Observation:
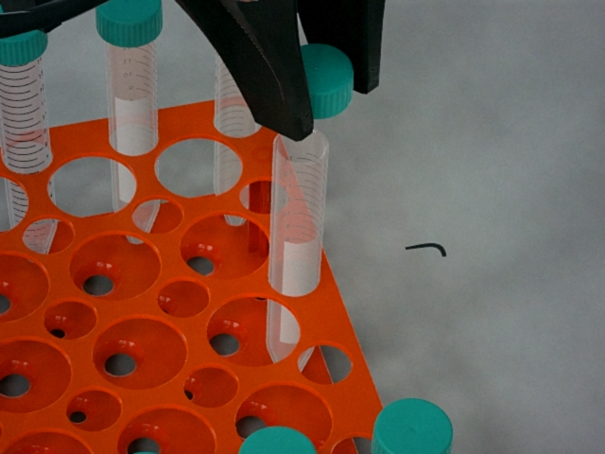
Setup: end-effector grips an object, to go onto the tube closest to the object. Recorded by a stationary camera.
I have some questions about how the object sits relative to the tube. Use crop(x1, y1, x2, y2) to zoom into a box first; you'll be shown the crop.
crop(230, 50, 400, 220)
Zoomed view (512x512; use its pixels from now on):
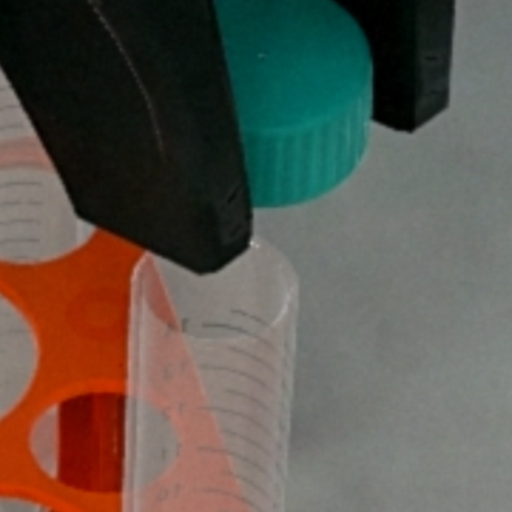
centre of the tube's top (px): (214, 286)
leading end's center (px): (259, 130)
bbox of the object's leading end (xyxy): [148, 53, 369, 209]
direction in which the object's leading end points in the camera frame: [-0.03, 0.66, 0.76]
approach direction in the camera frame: [-0.03, 0.67, 0.74]
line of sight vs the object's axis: 45°
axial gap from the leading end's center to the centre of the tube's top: 21.0 mm
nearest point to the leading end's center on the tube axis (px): (222, 135)
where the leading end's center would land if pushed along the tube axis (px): (250, 281)
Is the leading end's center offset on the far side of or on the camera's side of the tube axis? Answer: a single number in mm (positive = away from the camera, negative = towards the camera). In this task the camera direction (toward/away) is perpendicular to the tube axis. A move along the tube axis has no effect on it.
0.9
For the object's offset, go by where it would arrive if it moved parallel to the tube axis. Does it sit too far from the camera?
Yes.
